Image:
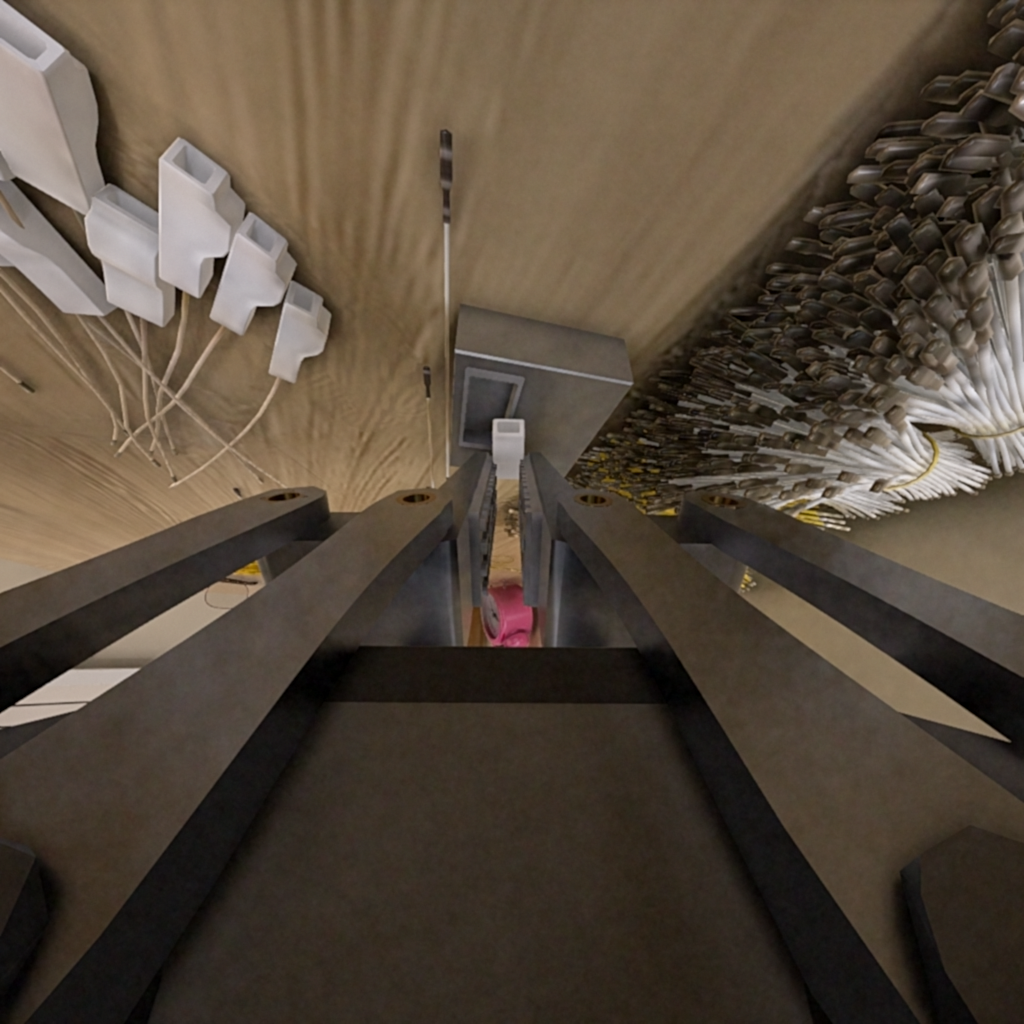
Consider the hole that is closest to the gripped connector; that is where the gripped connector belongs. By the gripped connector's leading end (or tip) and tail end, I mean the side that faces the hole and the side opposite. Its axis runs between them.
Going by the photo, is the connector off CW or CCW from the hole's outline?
It's off 11° CCW.
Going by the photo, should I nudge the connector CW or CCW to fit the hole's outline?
Nudge it 11° CW.
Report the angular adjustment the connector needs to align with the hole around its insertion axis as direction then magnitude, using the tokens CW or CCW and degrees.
CW 11
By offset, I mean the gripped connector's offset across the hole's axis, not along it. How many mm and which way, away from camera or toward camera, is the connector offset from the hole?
10 mm away from the camera.
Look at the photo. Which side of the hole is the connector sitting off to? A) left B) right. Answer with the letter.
B
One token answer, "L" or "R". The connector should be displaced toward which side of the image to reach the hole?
L
